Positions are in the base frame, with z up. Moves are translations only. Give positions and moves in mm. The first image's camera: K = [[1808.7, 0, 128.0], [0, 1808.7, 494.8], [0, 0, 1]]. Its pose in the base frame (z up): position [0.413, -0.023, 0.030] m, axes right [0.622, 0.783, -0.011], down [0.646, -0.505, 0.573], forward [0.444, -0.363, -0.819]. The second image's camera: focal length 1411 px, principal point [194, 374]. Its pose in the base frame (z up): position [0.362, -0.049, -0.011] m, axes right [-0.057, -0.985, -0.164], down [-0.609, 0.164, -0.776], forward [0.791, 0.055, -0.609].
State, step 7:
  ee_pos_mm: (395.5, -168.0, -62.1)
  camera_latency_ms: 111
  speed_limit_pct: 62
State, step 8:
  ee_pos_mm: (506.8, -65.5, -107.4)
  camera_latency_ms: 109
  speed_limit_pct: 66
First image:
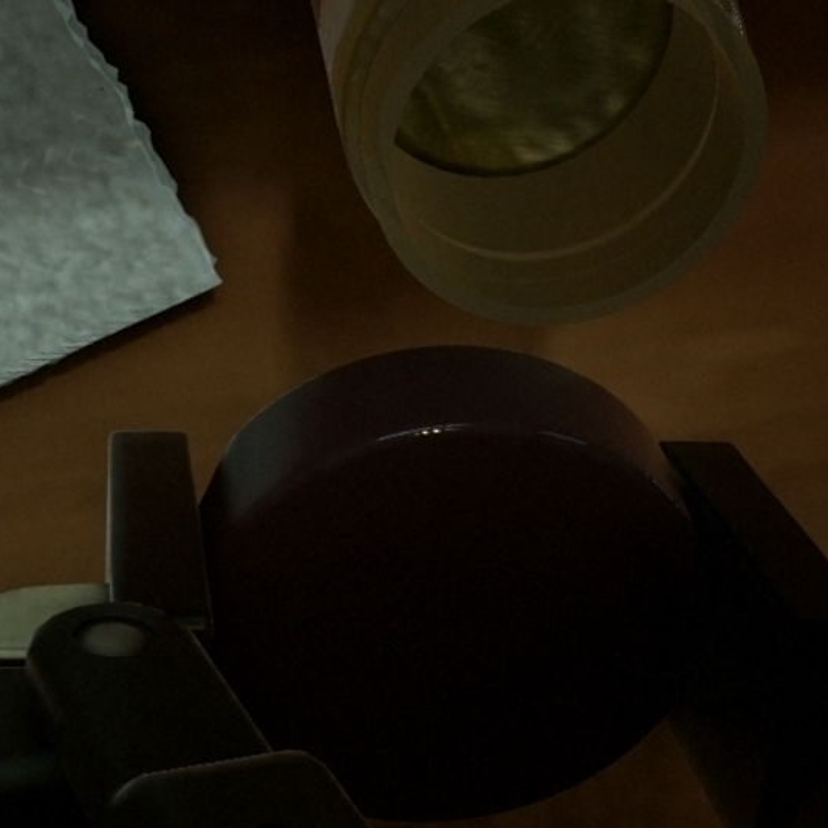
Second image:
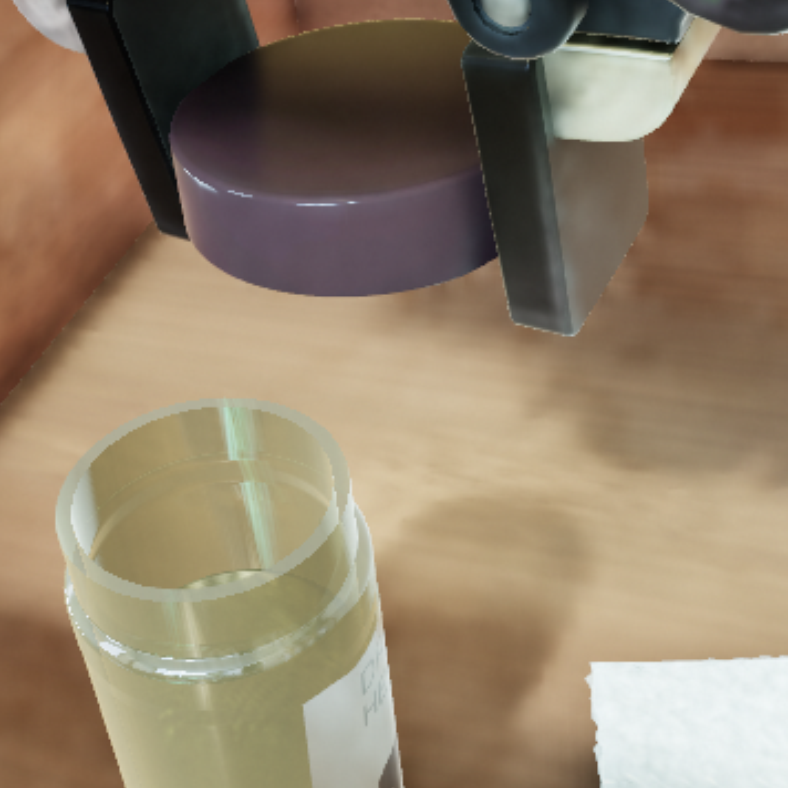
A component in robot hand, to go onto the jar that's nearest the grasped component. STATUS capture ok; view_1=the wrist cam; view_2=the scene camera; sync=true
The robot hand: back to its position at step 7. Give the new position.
(395.5, -168.0, -62.1)
